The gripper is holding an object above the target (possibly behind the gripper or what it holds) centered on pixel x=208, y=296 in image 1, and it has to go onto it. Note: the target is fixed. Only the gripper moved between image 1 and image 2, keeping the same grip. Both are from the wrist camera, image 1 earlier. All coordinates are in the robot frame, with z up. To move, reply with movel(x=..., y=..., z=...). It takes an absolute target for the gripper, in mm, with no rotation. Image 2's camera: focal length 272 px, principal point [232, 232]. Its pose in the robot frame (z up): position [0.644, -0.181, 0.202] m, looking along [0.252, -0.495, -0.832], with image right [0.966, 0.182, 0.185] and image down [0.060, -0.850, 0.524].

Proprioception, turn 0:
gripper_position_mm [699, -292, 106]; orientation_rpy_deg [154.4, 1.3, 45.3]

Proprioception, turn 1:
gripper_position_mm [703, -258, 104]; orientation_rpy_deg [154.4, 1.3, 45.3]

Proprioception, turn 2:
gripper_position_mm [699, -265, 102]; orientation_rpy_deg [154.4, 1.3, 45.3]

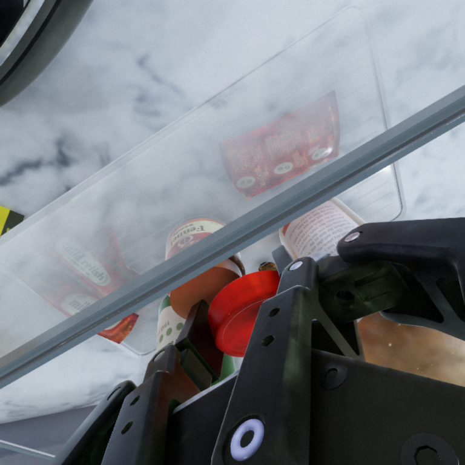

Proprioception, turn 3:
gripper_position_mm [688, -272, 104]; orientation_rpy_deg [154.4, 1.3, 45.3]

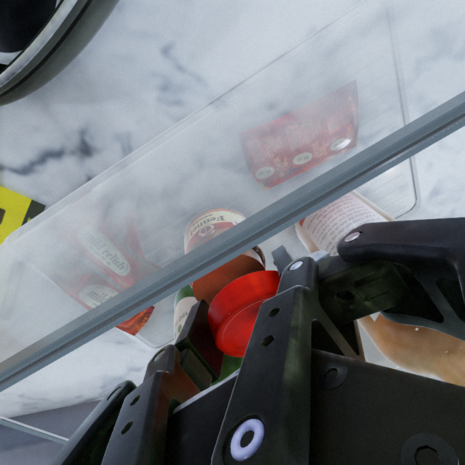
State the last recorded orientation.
[154.4, 1.3, 45.3]

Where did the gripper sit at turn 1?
[703, -258, 104]

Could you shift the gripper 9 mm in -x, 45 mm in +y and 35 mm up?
movel(x=679, y=-227, z=139)
